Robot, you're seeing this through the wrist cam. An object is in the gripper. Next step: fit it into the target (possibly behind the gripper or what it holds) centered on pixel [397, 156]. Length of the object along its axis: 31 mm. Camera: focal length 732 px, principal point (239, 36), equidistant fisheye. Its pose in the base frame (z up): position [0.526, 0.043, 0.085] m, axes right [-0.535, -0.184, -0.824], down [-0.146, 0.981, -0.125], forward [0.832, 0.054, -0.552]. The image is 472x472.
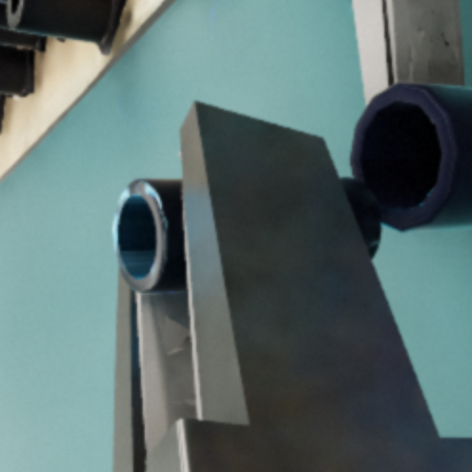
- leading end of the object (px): (349, 224)
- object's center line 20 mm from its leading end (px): (222, 233)
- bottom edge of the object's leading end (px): (350, 272)
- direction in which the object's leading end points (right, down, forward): [0.82, 0.11, 0.56]
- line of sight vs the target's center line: 43°
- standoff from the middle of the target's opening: 1 mm
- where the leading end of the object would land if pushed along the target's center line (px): (356, 224)
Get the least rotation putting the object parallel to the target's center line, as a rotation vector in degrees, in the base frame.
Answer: [1, 1, 0]
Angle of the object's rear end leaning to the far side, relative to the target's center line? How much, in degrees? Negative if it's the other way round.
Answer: -1
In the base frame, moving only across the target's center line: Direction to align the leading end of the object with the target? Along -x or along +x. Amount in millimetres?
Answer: 5 mm -x
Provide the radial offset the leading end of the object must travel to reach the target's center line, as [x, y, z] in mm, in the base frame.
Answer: [-4.5, -10.6, 0.0]
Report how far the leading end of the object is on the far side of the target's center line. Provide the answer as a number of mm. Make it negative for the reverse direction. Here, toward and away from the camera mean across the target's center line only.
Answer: 8
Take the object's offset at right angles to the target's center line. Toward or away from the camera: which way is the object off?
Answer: Away from the camera
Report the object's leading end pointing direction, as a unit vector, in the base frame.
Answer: [0.02, -0.02, -1.00]
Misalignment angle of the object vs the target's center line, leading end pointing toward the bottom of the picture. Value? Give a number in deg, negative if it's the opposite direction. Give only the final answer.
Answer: -1
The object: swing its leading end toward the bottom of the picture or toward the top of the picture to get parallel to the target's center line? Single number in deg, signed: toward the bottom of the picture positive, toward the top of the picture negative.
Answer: 1
